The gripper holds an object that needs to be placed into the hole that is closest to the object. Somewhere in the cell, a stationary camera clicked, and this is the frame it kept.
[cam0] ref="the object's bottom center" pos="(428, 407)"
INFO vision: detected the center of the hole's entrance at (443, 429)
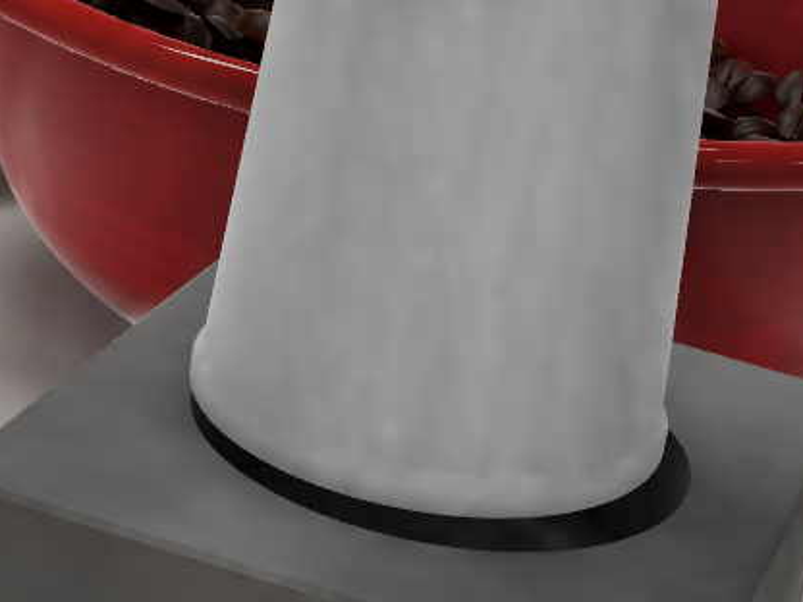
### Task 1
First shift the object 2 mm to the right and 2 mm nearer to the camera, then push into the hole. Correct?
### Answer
Yes. It's already straight, so go ahead.
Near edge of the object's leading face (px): (408, 513)
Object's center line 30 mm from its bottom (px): (479, 112)
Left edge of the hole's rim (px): (193, 382)
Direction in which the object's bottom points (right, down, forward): [-0.18, 0.87, 0.45]
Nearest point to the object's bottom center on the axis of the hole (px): (445, 420)
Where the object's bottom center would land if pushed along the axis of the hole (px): (427, 416)
